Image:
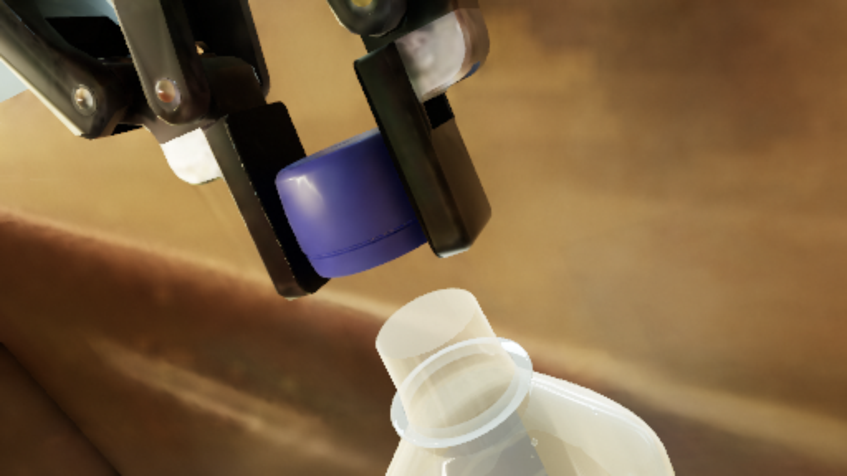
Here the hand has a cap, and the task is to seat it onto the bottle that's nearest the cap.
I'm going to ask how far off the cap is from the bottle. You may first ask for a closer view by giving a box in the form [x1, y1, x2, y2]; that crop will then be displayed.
[180, 116, 540, 476]
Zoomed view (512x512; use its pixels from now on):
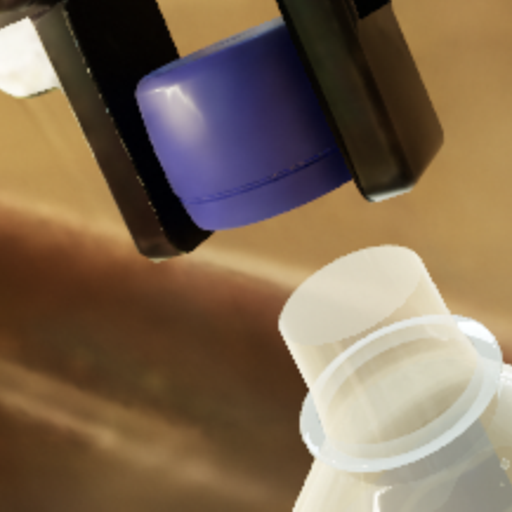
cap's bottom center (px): (292, 184)
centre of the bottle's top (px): (349, 292)
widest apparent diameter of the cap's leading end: 208 px
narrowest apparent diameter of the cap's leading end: 44 px
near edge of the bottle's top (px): (368, 328)
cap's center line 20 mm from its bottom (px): (234, 53)
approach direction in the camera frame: [0.41, 0.83, 0.37]
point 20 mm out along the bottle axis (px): (290, 179)
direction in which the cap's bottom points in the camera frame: [0.38, 0.90, 0.22]
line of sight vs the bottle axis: 61 deg
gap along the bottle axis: 19 mm
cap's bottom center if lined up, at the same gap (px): (294, 188)
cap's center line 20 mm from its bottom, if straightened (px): (226, 61)
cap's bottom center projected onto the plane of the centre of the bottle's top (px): (345, 287)
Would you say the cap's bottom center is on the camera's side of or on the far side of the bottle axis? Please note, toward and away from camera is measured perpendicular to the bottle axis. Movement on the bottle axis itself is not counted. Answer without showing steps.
far side
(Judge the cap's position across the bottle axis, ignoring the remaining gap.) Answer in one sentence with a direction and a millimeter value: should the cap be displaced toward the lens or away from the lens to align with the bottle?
It should be displaced 2 mm toward the lens.
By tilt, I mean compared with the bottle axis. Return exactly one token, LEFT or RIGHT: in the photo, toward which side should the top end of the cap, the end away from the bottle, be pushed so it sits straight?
LEFT
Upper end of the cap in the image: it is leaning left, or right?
right
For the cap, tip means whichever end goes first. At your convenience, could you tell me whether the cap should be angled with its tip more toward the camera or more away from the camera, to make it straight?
Away
